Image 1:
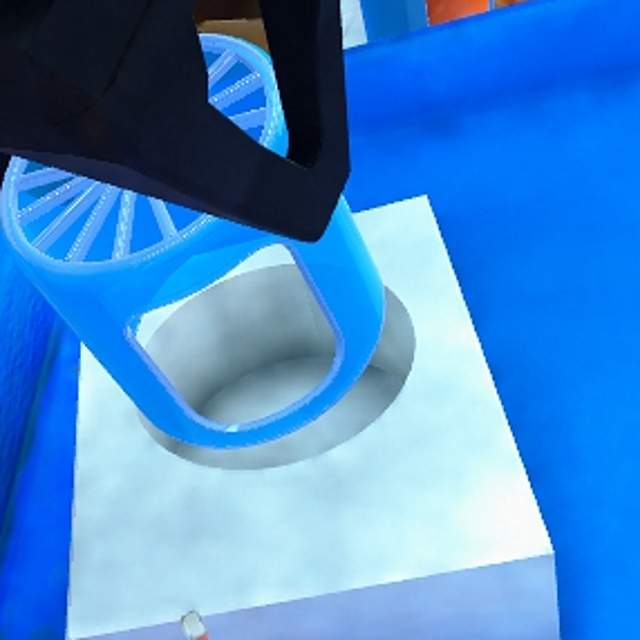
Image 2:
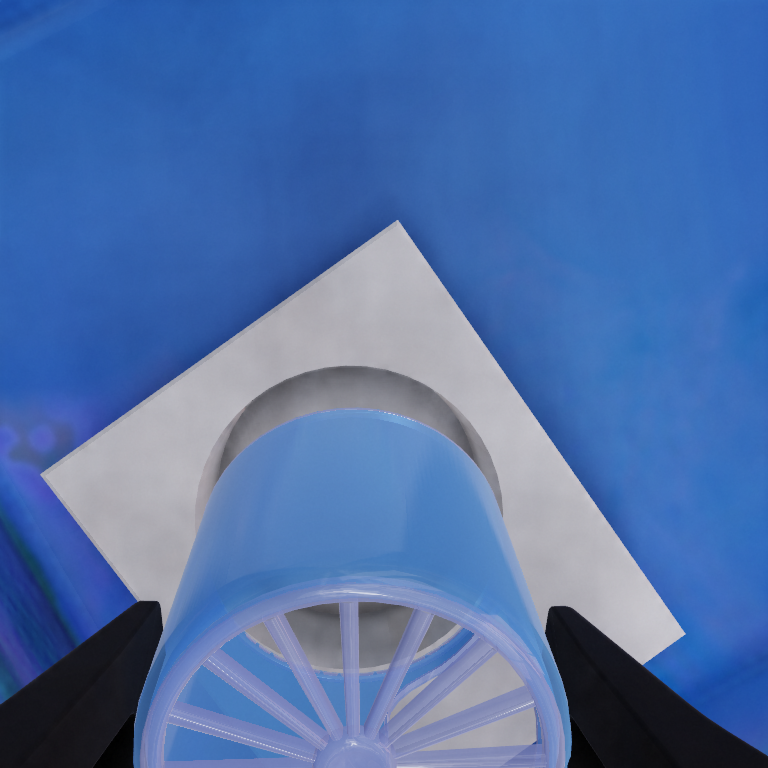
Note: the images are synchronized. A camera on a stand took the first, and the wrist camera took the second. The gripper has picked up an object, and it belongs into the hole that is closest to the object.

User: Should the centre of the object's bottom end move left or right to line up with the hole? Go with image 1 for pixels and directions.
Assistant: Right

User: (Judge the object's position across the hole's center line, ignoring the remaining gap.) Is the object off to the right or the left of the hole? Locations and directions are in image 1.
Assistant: It's off to the left.

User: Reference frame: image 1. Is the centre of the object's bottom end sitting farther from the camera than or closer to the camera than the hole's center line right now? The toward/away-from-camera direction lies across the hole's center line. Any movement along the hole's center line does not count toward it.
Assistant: Closer

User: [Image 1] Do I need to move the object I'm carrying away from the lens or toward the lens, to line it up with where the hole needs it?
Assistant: I need to move it away from the lens.

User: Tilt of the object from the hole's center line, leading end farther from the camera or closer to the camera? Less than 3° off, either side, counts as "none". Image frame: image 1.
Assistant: Farther

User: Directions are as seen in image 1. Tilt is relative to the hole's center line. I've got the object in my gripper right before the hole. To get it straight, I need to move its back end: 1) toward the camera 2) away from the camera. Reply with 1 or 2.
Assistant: 2

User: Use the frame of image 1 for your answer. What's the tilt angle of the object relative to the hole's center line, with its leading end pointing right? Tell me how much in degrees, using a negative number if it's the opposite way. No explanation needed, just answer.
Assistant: 9

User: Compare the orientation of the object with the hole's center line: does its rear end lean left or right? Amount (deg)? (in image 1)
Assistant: Left, 9°

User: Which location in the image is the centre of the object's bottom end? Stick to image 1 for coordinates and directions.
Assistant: (249, 327)

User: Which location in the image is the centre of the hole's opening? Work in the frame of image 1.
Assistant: (268, 357)

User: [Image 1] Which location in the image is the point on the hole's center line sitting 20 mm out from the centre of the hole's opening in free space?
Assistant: (245, 288)

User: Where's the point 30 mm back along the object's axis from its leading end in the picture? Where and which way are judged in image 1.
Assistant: (190, 238)

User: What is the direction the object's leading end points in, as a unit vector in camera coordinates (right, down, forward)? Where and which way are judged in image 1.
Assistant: [0.44, 0.50, 0.74]

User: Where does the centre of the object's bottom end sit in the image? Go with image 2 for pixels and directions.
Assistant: (352, 550)

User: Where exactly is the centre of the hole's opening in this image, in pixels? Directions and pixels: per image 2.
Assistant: (350, 519)

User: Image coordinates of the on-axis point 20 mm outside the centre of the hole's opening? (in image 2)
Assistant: (352, 546)

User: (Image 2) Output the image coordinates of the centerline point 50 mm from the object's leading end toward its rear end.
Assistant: (354, 744)

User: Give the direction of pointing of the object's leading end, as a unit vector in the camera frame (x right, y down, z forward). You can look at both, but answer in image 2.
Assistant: [-0.04, -0.30, 0.95]

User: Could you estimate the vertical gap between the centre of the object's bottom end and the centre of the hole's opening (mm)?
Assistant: 11.9 mm

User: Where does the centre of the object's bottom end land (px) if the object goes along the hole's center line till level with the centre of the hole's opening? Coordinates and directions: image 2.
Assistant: (351, 534)

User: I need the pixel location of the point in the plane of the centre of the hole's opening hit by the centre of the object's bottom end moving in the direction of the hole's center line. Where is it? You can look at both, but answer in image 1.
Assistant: (262, 367)
